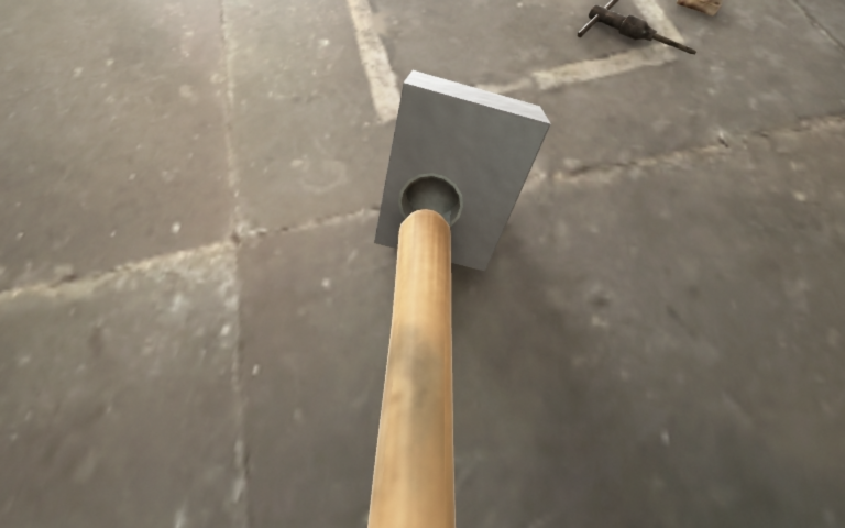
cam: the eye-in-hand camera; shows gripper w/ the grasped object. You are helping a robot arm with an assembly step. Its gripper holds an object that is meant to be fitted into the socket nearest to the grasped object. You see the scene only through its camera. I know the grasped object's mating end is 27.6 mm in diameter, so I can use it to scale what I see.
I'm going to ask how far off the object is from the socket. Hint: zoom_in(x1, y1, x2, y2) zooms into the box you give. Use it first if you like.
zoom_in(300, 80, 580, 360)
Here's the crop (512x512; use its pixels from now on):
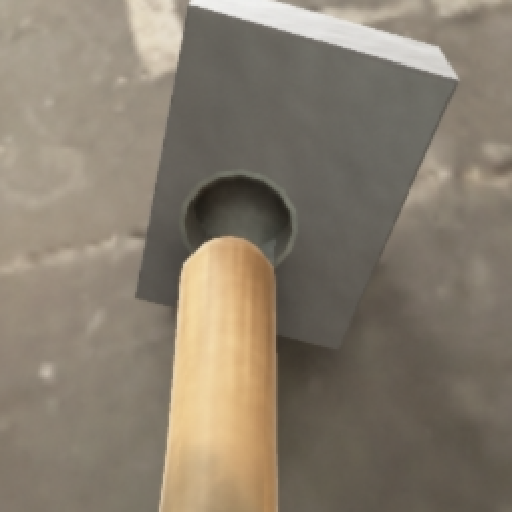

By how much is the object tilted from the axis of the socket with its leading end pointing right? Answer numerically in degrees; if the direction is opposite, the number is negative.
-8

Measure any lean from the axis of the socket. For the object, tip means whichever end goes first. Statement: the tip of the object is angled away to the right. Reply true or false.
false

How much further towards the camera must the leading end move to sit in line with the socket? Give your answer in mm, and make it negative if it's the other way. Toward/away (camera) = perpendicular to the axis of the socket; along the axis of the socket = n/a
11

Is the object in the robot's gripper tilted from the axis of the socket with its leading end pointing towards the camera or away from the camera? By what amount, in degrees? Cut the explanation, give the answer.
towards, 10°

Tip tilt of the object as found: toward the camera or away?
As found, the tip is tilted 10° toward the camera.

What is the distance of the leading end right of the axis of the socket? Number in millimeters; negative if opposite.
-1
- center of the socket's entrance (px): [238, 226]
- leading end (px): [228, 264]
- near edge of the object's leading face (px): [234, 234]
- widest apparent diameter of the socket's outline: 107 px
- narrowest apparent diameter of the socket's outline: 95 px
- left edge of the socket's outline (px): [184, 216]
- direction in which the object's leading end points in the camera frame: [0.00, -0.74, 0.67]
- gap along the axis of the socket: 4 mm
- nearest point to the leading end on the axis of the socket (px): [237, 232]
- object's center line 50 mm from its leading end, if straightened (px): [207, 369]
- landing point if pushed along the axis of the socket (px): [229, 257]
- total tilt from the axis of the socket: 12°
